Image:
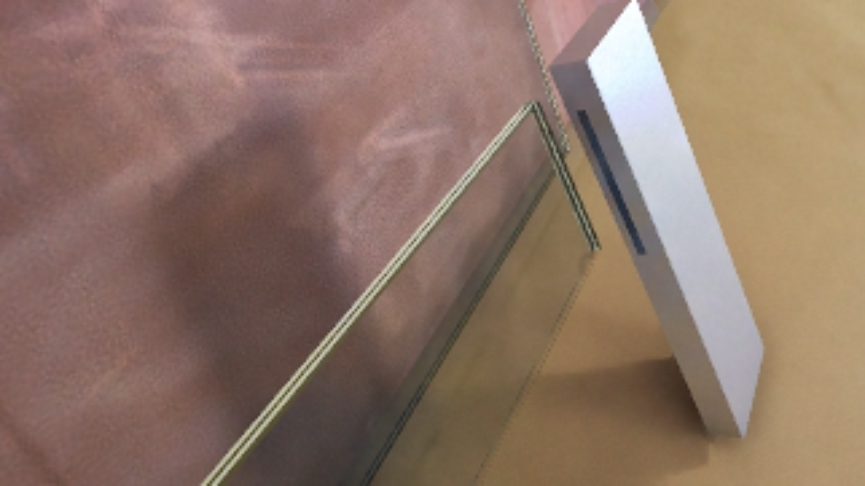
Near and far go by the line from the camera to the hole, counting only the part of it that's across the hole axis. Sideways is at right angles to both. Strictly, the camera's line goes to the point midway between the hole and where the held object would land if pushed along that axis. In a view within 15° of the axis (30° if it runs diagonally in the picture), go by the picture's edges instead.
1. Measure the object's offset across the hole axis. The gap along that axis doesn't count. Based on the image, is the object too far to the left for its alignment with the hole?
Yes
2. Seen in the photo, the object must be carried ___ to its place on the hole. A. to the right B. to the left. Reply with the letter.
A
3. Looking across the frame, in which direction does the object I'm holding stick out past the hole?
To the left.
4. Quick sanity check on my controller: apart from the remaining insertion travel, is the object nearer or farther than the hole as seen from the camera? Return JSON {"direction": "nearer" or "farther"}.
{"direction": "nearer"}
